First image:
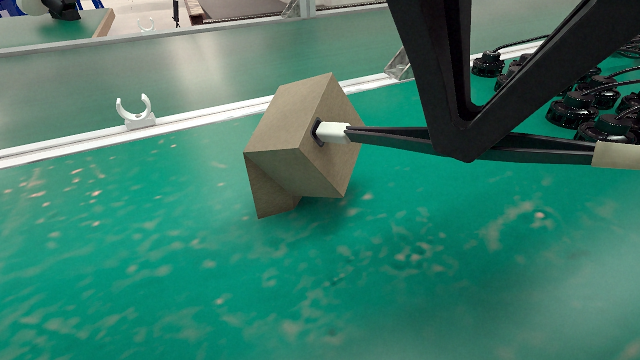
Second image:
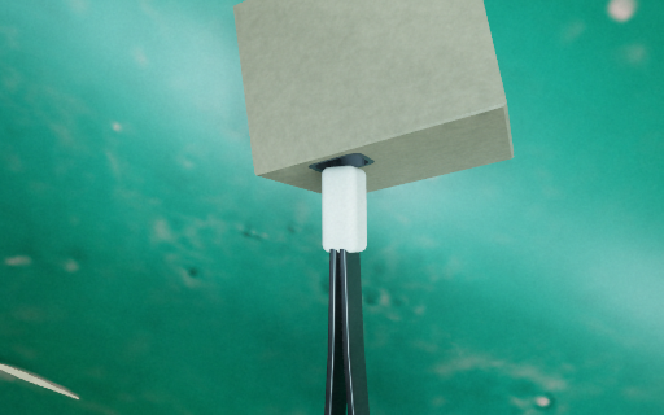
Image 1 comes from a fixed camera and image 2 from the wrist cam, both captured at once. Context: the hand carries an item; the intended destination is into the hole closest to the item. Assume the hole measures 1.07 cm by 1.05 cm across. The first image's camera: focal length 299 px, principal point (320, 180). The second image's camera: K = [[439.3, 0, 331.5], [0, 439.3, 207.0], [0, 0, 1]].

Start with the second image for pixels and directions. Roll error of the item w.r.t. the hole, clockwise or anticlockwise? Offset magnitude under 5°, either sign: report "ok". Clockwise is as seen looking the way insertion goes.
ok
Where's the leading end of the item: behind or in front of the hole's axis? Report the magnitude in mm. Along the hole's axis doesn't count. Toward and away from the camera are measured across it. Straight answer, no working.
0.1 mm in front
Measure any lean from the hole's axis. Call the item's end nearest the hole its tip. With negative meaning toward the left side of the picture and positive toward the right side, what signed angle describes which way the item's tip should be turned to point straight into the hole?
-8.5°
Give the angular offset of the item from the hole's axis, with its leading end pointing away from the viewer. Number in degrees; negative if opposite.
-5.4
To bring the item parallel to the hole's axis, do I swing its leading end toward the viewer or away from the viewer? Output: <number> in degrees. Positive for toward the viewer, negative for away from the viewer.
-5.4
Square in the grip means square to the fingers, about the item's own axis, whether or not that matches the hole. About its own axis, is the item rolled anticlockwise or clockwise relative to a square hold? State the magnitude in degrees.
24.9° anticlockwise
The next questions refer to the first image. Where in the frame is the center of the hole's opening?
(319, 132)
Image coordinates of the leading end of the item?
(321, 131)
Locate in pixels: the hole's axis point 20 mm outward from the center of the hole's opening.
(351, 128)
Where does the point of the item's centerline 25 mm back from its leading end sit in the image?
(360, 134)
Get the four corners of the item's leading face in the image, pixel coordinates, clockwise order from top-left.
(320, 120), (328, 130), (321, 142), (313, 133)
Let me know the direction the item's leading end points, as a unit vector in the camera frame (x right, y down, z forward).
[-0.74, -0.17, 0.65]
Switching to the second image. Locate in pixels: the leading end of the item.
(344, 167)
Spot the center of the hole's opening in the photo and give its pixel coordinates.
(342, 164)
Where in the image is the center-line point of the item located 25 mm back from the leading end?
(345, 279)
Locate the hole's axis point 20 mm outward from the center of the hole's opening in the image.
(356, 251)
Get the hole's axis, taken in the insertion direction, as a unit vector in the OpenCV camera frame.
[-0.15, -0.97, 0.17]
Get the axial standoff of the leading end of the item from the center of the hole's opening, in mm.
0.9
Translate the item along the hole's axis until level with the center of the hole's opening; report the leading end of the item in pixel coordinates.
(343, 164)
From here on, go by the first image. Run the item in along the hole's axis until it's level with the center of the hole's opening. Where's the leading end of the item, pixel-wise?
(319, 131)
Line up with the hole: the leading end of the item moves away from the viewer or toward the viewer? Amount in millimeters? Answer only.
0.2 mm toward
